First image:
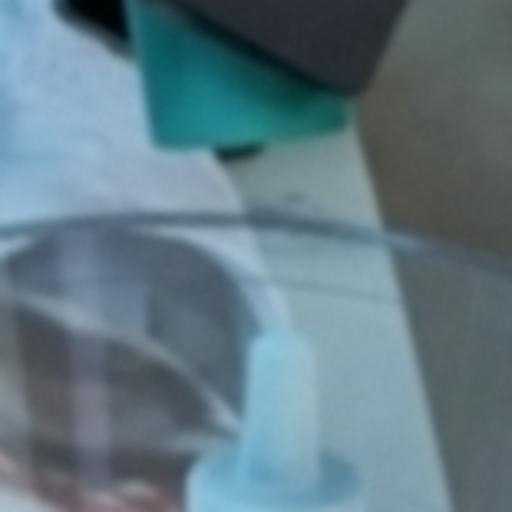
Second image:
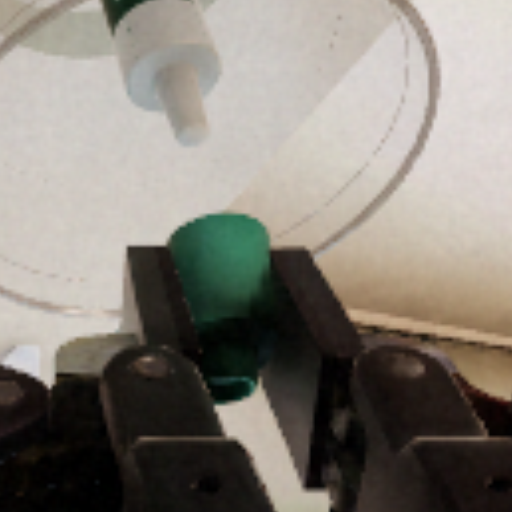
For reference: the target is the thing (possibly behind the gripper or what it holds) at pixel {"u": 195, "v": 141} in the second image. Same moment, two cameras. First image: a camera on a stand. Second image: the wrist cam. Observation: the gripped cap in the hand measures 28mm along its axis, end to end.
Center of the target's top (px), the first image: (283, 332)
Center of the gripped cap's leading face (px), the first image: (252, 141)
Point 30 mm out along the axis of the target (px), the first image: (295, 26)
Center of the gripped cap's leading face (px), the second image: (216, 241)
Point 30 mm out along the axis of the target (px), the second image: (244, 280)
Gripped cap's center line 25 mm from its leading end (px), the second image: (223, 375)
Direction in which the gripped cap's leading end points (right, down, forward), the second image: [0.02, -0.85, 0.53]
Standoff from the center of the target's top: 19 mm
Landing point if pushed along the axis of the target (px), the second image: (187, 156)
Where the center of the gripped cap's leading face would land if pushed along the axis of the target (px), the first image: (245, 332)
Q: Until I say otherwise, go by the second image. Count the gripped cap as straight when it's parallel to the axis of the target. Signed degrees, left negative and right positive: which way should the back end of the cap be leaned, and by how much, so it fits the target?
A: +13°
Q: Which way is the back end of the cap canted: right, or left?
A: It's canted left.
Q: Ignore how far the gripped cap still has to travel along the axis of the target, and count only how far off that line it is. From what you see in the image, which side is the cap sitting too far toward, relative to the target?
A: The left
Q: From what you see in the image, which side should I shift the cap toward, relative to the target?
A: The right
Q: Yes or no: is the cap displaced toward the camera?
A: No
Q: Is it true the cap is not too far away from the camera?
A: No
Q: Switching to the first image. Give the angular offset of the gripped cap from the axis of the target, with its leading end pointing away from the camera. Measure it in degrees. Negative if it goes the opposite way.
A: -10
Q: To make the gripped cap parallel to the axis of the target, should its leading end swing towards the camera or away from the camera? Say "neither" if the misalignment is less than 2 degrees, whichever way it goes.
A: Away
